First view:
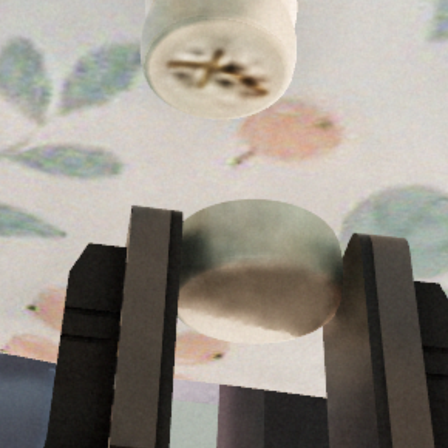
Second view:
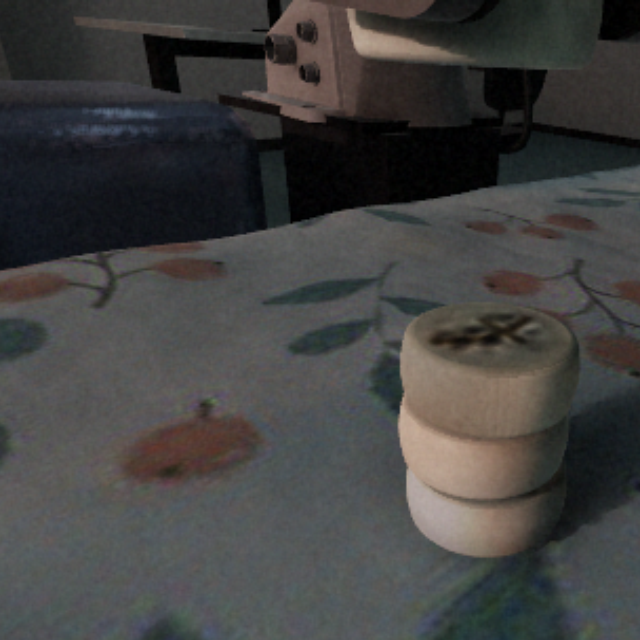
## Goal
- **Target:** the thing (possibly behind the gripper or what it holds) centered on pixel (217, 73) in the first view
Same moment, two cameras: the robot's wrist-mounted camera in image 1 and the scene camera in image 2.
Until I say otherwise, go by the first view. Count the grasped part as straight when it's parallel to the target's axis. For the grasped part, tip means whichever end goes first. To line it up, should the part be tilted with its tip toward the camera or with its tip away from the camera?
Tilt it 2° with its tip away from the camera.

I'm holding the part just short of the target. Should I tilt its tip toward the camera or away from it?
Away from the camera.

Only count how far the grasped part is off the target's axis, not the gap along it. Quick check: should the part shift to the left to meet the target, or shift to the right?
It should shift to the left.

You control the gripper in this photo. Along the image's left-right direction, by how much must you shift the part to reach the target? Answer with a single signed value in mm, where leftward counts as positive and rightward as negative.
+6.7 mm

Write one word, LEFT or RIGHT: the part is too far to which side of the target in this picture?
RIGHT
